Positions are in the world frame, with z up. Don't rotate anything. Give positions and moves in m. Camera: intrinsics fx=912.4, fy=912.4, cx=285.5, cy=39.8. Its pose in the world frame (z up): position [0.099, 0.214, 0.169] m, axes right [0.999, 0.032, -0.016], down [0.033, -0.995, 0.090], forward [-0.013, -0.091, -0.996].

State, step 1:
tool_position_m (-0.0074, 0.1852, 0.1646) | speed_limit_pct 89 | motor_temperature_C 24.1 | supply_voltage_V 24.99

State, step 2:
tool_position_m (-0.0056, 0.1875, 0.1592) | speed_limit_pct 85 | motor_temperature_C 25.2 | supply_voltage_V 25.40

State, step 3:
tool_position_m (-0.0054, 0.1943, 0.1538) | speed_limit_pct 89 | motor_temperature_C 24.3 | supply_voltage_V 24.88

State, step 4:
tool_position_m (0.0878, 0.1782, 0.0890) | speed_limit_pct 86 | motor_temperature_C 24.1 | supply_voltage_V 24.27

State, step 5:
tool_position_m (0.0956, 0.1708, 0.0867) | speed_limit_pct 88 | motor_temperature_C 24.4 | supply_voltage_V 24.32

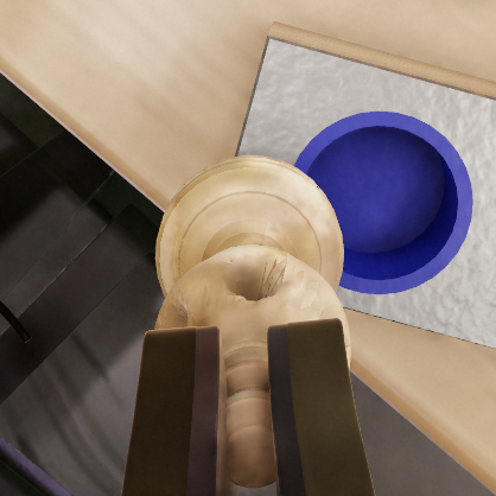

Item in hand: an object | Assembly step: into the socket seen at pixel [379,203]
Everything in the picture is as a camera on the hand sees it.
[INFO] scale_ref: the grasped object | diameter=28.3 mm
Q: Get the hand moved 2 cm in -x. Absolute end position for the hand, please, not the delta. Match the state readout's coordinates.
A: (0.0756, 0.1708, 0.0867)
